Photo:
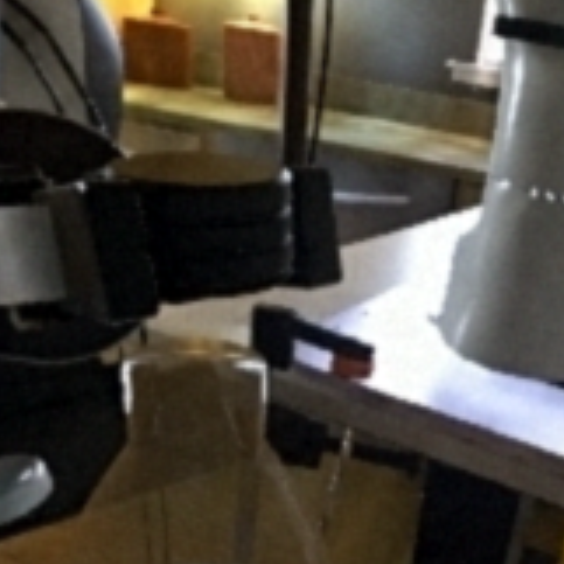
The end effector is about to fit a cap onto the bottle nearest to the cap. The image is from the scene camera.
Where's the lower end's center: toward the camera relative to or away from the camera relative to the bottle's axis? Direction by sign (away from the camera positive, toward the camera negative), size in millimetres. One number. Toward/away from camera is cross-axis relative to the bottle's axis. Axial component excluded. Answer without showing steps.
0.9
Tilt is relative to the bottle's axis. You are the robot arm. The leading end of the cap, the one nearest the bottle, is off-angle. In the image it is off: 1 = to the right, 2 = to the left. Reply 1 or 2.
1
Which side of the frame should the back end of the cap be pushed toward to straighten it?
Right
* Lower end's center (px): (207, 271)
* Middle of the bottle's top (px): (197, 363)
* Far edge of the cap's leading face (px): (207, 247)
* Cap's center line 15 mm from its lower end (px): (201, 185)
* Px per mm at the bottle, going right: 5.7
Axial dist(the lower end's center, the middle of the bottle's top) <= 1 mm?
No
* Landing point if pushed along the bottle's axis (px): (207, 361)
